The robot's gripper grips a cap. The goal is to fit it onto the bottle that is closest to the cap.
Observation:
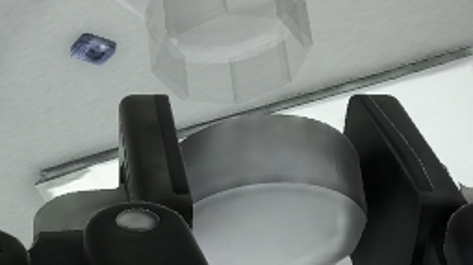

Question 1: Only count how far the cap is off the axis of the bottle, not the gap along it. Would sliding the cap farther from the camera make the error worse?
Yes
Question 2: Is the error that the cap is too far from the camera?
Yes
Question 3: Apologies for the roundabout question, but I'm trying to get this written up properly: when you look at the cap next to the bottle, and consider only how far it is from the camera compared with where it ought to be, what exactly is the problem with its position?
It's too far from the camera
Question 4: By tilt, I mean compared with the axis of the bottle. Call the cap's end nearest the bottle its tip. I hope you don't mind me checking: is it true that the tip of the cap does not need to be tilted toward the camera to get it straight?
No
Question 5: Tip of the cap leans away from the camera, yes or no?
Yes
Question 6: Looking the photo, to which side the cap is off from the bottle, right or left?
Right
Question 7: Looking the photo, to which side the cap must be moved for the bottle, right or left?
Left
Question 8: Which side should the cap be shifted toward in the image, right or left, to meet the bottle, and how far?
Left, 1.5 mm
